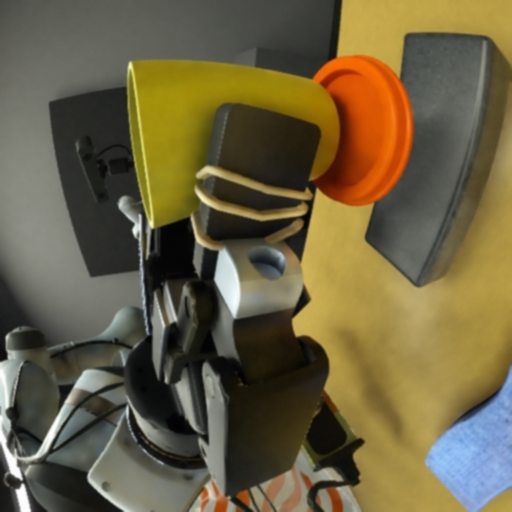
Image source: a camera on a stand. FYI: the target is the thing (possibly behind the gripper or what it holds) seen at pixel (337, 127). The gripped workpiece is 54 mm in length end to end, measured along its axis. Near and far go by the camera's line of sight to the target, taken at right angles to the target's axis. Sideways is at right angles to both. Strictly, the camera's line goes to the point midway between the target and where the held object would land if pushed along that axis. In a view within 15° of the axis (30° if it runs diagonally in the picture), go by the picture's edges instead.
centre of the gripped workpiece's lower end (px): [302, 129]
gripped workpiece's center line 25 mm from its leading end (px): [235, 131]
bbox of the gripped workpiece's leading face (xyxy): [273, 78, 341, 180]
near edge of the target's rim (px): [381, 134]
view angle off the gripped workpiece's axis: 51 degrees
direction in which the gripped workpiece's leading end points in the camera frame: [0.87, -0.27, 0.41]
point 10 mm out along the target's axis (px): [310, 124]
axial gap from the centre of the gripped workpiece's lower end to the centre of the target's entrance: 6.8 mm
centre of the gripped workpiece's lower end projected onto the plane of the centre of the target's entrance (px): [318, 130]
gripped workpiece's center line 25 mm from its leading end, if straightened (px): [230, 127]

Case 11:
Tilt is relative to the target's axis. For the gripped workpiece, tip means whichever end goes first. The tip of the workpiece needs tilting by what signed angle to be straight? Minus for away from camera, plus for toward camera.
+9°

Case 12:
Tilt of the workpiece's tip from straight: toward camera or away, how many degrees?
Away, 9°

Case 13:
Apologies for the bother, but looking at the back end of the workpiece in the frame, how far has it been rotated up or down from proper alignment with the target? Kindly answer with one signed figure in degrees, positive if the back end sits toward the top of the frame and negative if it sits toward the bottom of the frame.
-3°

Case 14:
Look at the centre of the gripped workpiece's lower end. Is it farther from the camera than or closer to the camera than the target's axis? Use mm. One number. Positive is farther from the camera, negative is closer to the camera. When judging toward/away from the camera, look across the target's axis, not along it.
10.6

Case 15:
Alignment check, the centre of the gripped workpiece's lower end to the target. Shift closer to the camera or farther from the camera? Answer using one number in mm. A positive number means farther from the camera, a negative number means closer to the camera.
-10.6
